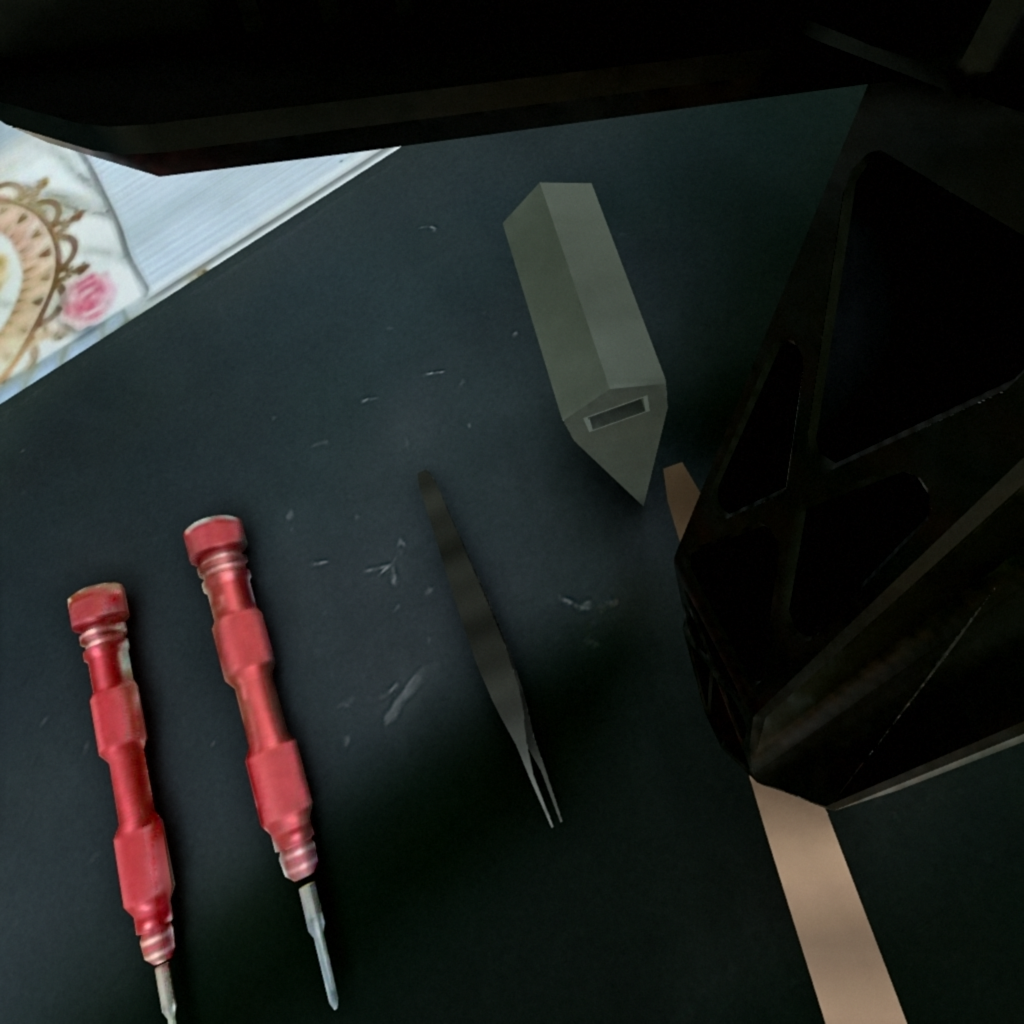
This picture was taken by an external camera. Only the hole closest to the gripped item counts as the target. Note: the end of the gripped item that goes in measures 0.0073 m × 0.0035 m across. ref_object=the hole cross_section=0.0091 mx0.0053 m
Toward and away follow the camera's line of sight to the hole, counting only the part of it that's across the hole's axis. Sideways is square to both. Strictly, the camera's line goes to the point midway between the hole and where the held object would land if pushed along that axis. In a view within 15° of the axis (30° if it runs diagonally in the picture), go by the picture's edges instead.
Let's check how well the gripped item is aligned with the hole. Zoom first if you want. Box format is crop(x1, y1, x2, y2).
crop(540, 330, 780, 570)
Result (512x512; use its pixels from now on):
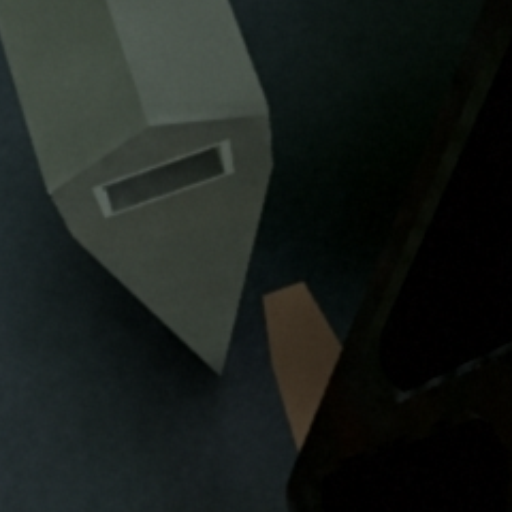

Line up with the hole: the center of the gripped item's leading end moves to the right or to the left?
left

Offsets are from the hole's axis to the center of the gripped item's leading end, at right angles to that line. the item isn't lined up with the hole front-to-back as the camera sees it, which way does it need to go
forward, toward the camera

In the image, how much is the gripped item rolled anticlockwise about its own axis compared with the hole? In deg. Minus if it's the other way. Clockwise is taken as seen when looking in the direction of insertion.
+7

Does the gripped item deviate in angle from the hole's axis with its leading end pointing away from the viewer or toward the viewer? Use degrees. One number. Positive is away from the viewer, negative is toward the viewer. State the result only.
0

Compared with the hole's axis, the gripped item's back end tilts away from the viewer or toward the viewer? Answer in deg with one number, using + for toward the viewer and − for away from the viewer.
0

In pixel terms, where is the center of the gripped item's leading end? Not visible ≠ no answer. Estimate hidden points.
(285, 292)

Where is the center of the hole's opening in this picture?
(164, 180)

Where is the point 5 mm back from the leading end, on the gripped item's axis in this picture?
(305, 350)

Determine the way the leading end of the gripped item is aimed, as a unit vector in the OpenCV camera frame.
[-0.23, -0.93, 0.30]

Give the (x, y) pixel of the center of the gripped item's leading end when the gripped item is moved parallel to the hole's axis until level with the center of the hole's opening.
(248, 191)

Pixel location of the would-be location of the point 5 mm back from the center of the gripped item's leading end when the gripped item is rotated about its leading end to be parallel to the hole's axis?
(305, 350)
